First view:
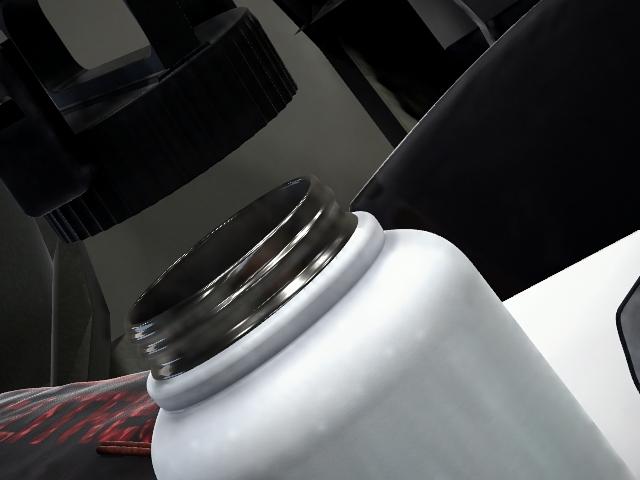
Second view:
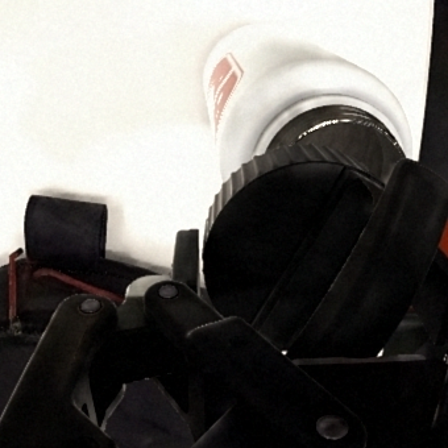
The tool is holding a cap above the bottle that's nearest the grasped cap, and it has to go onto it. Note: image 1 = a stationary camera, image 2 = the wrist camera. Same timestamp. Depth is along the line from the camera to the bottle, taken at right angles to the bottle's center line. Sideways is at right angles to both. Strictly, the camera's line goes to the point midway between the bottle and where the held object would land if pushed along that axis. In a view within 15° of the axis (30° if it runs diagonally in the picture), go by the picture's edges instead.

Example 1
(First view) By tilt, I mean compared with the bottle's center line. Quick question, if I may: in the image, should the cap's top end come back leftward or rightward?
It should come back 4° leftward.

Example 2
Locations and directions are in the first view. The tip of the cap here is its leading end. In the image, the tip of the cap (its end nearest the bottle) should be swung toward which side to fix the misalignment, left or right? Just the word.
right

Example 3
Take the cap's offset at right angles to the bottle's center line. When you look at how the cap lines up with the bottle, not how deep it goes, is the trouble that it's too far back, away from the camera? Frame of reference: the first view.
Yes

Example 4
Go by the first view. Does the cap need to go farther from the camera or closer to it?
Closer to the camera, by 22 mm.

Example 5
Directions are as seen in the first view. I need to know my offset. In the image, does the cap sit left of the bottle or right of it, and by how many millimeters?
Right of it, 5 mm

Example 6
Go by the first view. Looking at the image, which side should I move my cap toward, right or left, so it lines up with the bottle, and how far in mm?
Left, 5 mm

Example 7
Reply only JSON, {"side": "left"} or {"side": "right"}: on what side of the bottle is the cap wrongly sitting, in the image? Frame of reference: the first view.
{"side": "right"}
